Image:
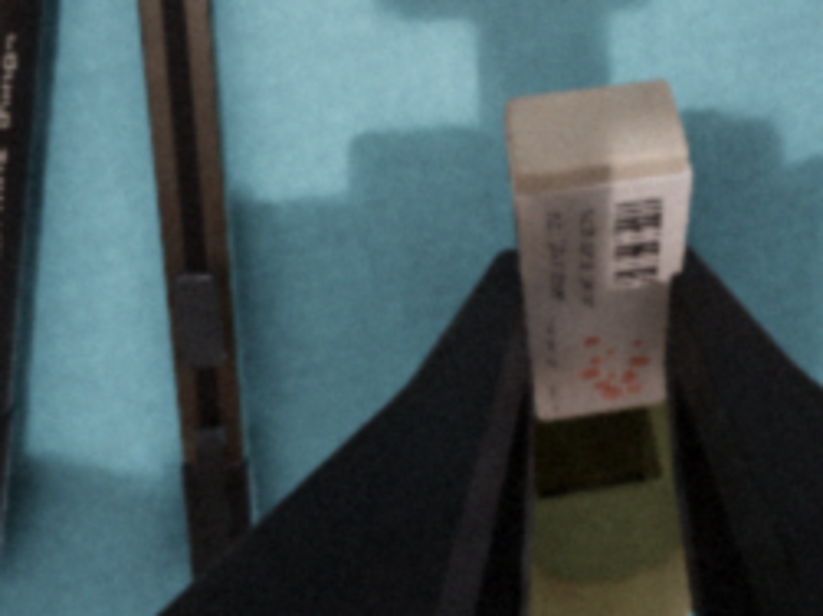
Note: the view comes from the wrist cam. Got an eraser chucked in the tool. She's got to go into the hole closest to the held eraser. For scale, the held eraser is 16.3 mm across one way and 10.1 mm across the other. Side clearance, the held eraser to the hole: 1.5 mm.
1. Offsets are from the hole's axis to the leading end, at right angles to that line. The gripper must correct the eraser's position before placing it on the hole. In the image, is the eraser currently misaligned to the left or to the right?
To the right
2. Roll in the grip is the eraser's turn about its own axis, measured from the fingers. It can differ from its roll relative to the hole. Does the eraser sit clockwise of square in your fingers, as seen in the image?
No
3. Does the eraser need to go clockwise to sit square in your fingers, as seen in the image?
Yes
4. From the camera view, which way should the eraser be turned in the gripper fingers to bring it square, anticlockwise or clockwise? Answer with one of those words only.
clockwise
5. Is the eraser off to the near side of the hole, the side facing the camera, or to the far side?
near
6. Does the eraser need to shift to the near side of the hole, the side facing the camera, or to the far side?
far
